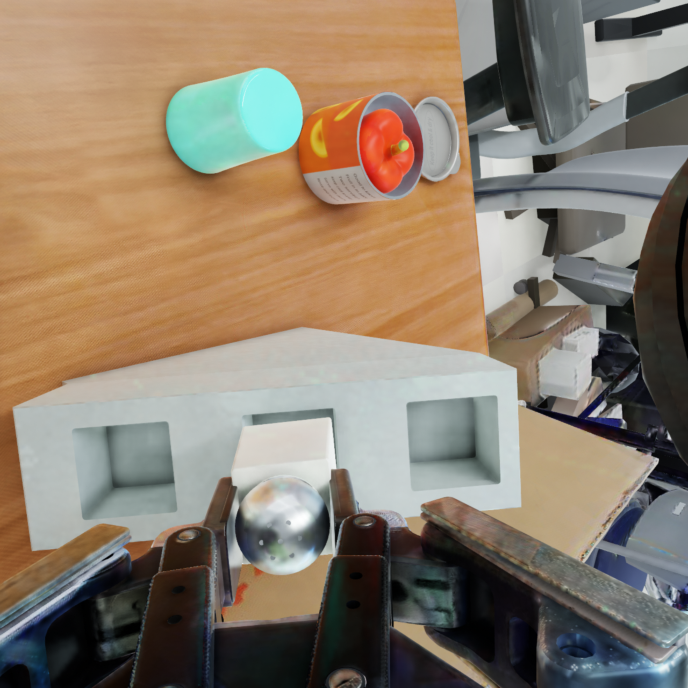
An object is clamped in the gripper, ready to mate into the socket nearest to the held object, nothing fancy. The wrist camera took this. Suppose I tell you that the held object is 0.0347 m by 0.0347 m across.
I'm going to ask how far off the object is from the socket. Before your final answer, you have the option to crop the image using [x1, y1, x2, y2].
[140, 280, 490, 630]
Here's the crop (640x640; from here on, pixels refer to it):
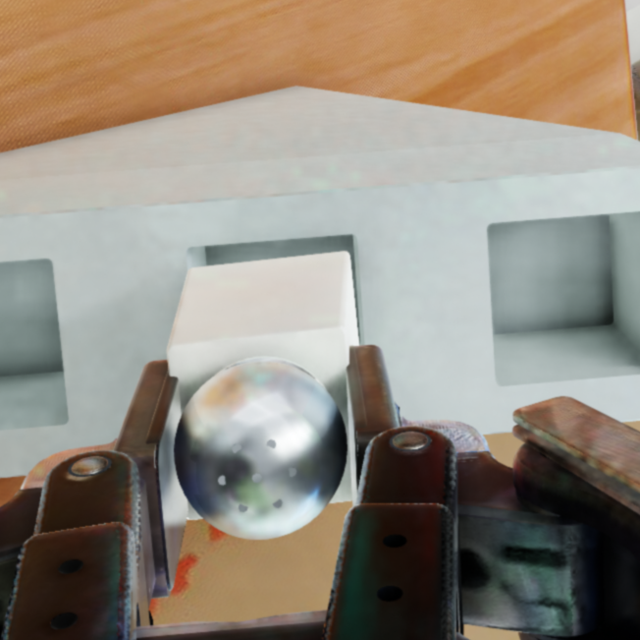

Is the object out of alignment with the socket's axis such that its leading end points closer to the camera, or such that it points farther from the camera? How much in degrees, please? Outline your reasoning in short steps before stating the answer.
If it were straight, the object would be seen about 18° from end-on
It's seen about 14° from end-on
Its rear end leans 18 - 14 = 4° closer to the camera, so its leading end points farther from the camera
Answer: 4° farther

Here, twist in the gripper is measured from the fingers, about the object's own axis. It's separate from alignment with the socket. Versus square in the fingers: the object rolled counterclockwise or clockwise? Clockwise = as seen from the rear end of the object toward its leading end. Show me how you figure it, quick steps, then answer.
Across its leading end, its midline runs from [195, 348] to [357, 329]
Square in the fingers, that would run from [195, 345] to [357, 332]
So it's rolled about 2° counterclockwise
Answer: Counterclockwise

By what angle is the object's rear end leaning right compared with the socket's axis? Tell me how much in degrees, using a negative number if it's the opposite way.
-1

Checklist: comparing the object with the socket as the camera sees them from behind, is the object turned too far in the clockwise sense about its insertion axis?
No

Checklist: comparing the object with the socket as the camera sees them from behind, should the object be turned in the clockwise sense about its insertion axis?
Yes

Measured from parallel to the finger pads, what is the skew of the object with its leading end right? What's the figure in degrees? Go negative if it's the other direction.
0

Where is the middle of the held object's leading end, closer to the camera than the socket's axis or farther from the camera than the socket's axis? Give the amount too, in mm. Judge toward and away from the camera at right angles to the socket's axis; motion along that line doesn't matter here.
2.3 mm closer

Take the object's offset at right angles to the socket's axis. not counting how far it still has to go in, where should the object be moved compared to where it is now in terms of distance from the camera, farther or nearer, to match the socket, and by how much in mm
farther, 2.3 mm
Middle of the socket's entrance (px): [278, 323]
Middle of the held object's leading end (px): [277, 338]
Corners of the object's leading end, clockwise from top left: [187, 267], [349, 249], [365, 409], [204, 428]
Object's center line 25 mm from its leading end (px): [272, 370]
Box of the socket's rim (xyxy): [185, 233, 368, 412]
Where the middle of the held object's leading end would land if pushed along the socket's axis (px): [279, 314]
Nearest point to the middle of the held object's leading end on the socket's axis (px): [275, 349]
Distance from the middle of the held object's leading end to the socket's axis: 2.3 mm
